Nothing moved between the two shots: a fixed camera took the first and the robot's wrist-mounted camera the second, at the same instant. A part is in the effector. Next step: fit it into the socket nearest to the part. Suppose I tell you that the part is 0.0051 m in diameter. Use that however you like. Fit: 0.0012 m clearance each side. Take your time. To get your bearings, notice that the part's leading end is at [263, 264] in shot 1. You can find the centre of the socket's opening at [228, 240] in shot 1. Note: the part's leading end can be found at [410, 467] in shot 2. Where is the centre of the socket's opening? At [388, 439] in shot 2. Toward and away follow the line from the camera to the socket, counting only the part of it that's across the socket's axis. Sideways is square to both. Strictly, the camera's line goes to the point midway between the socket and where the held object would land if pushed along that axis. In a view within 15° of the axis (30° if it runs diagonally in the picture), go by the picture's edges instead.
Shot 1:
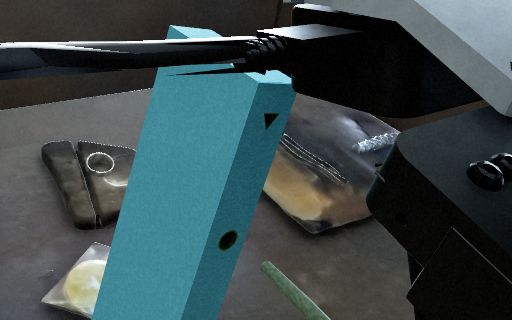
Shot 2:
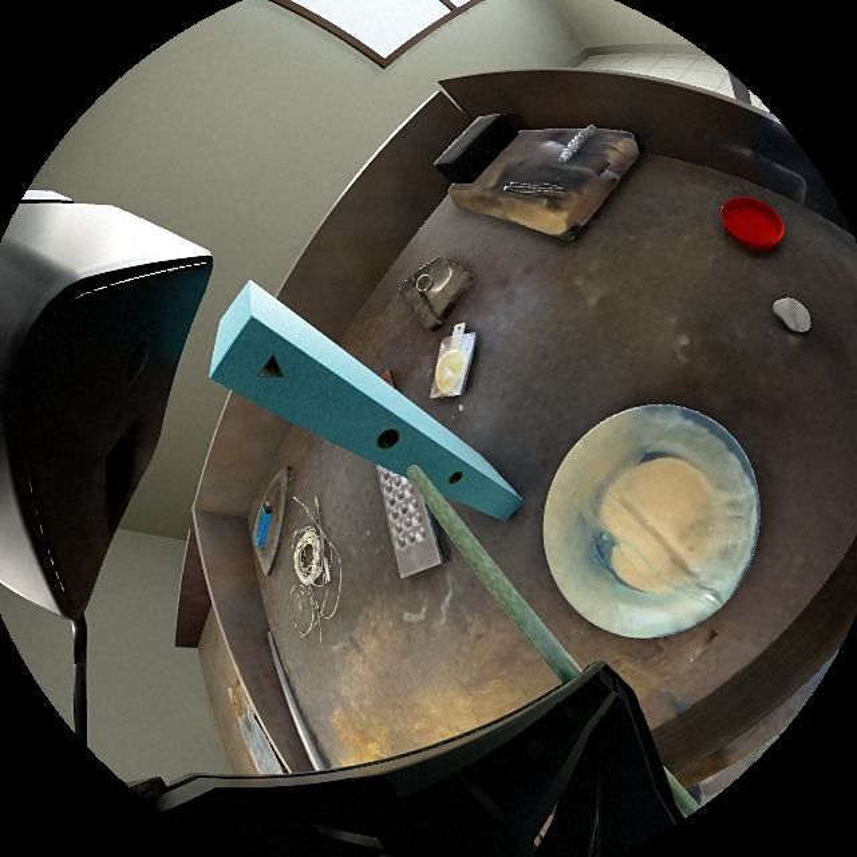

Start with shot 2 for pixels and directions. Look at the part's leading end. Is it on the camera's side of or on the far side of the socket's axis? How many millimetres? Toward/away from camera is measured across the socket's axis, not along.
Camera's side, 2.0 mm
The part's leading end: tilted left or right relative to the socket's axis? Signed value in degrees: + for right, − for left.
0
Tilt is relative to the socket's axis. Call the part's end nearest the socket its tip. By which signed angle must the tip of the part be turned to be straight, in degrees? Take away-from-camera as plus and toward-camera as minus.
+3°
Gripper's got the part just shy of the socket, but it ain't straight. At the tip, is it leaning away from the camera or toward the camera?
Toward
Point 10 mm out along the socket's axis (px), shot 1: [245, 256]
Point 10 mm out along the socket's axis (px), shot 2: [400, 457]
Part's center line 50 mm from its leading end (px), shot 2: [515, 607]
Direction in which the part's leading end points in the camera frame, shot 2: [-0.51, -0.59, 0.63]
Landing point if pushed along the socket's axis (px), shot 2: [387, 434]
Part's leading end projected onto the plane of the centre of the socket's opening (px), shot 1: [232, 235]
